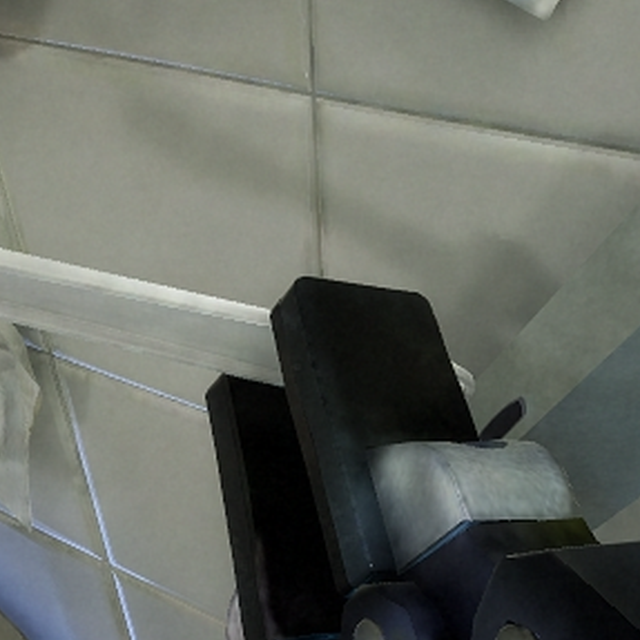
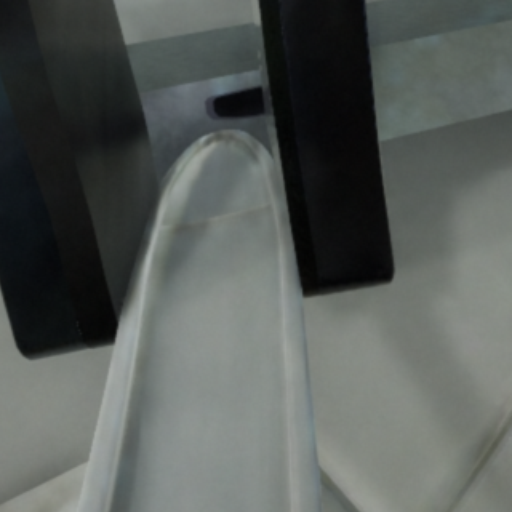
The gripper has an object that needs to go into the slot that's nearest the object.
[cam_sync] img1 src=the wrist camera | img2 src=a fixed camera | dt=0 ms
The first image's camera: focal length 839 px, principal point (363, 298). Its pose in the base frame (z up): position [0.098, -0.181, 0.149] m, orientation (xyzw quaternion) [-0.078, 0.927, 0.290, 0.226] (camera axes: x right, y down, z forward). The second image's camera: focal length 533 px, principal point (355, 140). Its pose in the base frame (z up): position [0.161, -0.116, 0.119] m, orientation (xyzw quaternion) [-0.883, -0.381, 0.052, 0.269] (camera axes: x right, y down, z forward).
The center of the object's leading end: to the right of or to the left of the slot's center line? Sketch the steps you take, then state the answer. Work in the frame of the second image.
Leading end at (221, 137), slot at (264, 99)
Gap along the axis ≈ 8.8 mm
Pushed straight in, it lands at (215, 114)
Its miss has a component of 50.6 px to the left
Scale that way ≈ 6.86 px/mm
Offset = 50.6 / 6.86 = 7.4 mm
Answer: Left

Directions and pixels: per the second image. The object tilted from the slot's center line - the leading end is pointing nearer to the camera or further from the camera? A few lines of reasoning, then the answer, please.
Leading end at (221, 137)
30 mm back along its center line: (212, 260)
If it were straight, that would be at (255, 274)
The difference has a component of 27.4 px nearer to the camera
At about 9.91 px/mm, that's 27.4 / 9.91 = 2.8 mm
Its back end leans asin(2.8 / 30) = 5° that way, so its leading end points further from the camera
Answer: Further

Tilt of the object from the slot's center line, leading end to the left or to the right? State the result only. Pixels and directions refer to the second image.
Right
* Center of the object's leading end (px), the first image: (470, 391)
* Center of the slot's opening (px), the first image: (495, 430)
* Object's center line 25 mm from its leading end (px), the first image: (325, 359)
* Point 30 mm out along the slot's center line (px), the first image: (321, 395)
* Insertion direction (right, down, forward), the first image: [0.91, 0.22, 0.36]
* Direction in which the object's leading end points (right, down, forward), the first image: [0.85, 0.23, 0.48]
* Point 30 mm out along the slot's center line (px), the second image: (313, 196)
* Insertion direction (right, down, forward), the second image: [-0.31, -0.39, 0.87]
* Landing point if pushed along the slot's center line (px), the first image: (519, 402)
